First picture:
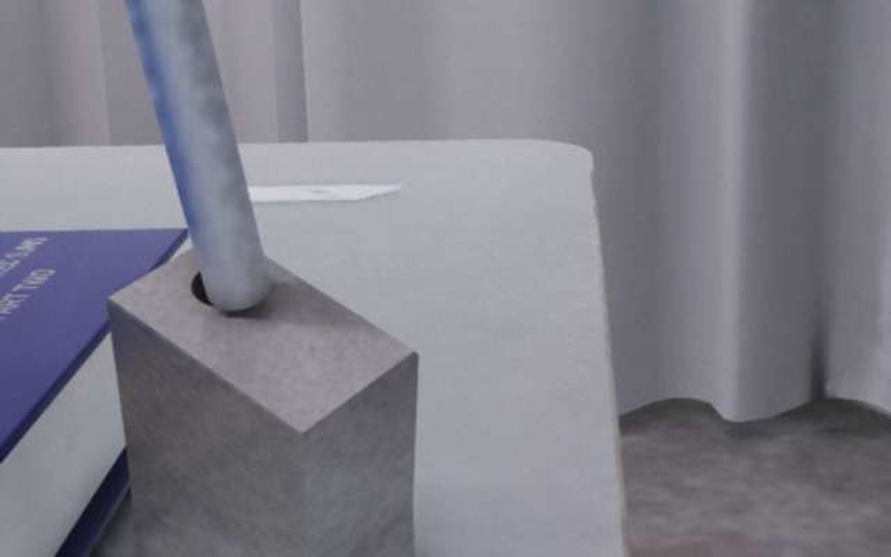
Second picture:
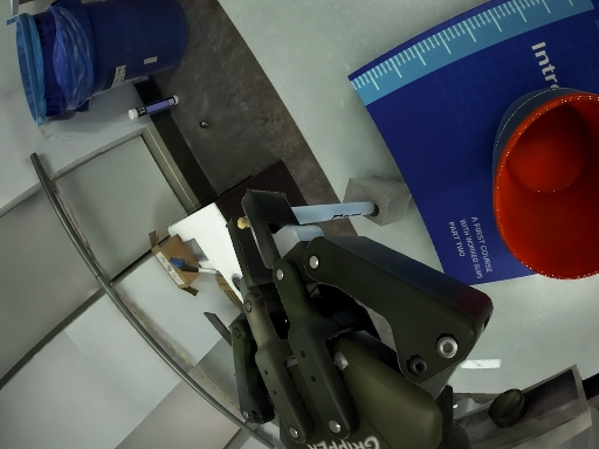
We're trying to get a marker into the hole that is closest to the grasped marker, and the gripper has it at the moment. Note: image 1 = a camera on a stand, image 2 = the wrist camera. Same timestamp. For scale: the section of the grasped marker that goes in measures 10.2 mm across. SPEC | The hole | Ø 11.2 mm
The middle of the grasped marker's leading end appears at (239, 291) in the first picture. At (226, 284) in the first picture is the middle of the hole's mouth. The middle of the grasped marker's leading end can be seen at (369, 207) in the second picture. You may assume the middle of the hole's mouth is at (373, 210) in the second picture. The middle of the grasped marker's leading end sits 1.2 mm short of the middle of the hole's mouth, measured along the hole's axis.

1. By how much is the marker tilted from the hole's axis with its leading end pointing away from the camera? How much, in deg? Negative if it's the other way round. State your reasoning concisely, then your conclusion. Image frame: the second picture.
If it were straight, the marker would be seen about 35° from end-on
It's seen about 27° from end-on
Its back end leans 35 - 27 = 8° closer to the camera, so its leading end points farther from the camera
=> 8

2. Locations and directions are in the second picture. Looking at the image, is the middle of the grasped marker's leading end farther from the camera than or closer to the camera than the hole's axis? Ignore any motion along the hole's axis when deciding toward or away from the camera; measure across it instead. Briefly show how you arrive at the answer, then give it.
The second picture: leading end at (369, 207), hole at (373, 210)
The first picture: leading end at (239, 291), hole at (226, 284)
Let g be the gap along the axis, d the offset away from the second picture's camera, and s the offset downward in the second picture
s ≈ -2.6 mm
In the second picture it looks 2.9 mm out along the axis: 0.57 g + 0.82 d + 0.01 s = 2.9
In the first picture it looks -1.2 mm out along the axis: 0.76 g - 0.16 d + 0.62 s = -1.2
Solving: g = 1.1 mm, d = 2.8 mm
=> farther

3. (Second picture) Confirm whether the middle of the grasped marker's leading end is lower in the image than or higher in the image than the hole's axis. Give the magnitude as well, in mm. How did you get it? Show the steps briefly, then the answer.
Leading end at (369, 207), hole at (373, 210)
Gap along the axis ≈ 1.2 mm
Pushed straight in, it lands at (370, 207)
Its miss has a component of 3.2 px up in the image
Scale that way ≈ 1.22 px/mm
Offset = 3.2 / 1.22 = 2.6 mm
=> higher, 2.6 mm
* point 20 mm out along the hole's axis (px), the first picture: (219, 185)
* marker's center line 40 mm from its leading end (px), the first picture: (185, 83)
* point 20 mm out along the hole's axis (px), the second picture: (359, 213)
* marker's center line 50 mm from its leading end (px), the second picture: (335, 211)
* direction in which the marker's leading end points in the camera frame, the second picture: [0.66, -0.10, 0.74]
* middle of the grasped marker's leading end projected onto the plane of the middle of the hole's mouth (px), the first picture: (239, 297)

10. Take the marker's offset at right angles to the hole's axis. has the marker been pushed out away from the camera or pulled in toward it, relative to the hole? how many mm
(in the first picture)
pulled in toward the camera, 3.2 mm

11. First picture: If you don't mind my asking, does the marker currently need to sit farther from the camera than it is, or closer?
farther
